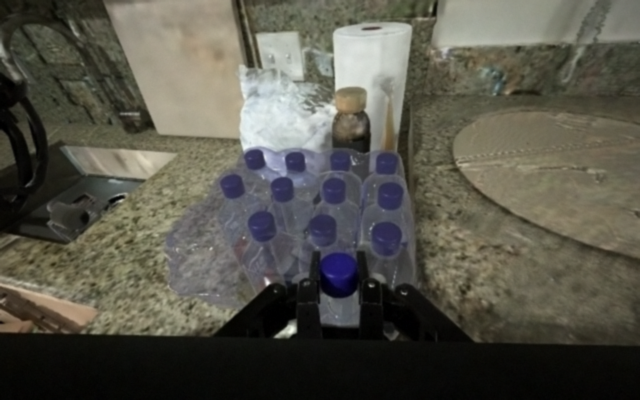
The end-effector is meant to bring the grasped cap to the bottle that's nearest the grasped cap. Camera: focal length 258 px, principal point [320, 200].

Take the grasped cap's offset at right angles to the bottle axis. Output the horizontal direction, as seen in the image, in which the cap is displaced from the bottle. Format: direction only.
left
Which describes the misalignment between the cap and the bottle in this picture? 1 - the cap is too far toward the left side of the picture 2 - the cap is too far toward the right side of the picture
1
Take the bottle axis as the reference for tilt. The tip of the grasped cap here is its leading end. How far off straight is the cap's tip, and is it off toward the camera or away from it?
14.6°, toward the camera
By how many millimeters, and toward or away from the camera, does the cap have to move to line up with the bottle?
1.8 mm toward the camera.
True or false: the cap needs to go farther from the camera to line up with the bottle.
False
